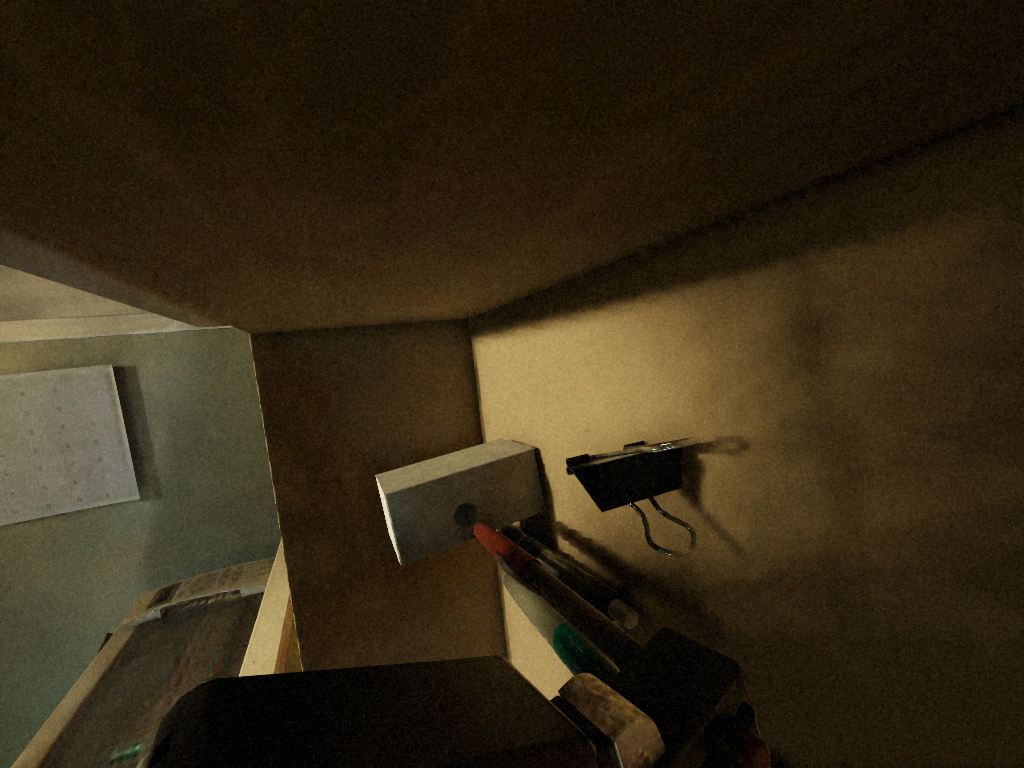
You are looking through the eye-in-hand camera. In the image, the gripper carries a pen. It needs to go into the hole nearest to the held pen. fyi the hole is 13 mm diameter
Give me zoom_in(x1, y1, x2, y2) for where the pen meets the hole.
zoom_in(440, 470, 540, 570)
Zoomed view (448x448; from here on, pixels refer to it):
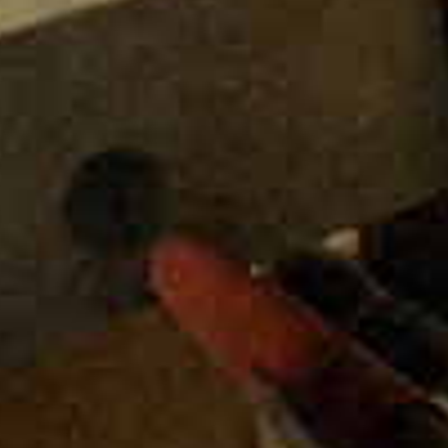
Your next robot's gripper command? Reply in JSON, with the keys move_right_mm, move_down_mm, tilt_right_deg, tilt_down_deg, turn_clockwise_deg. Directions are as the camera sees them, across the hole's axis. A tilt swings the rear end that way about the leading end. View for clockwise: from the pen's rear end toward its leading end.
{"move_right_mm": -6.1, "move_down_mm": -6.3, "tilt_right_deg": -3, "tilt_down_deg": 0, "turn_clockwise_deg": 0}
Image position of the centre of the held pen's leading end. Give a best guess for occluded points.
[180, 266]
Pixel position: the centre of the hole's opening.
[114, 203]
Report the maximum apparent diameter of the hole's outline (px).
115 px
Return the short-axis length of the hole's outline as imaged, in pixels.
100 px
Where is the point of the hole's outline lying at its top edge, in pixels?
[114, 148]
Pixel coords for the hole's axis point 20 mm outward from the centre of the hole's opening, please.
[168, 256]
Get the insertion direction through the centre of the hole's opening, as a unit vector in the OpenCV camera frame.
[-0.39, 0.01, 0.92]
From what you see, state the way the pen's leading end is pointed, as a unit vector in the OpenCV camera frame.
[-0.44, 0.00, 0.90]
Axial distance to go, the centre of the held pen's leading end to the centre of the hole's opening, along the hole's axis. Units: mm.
6.0 mm
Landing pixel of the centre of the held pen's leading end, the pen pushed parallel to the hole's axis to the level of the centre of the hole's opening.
[164, 250]
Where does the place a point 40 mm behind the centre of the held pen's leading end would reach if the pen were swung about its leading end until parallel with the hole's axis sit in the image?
[312, 396]
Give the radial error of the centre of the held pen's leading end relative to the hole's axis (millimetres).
8.8 mm
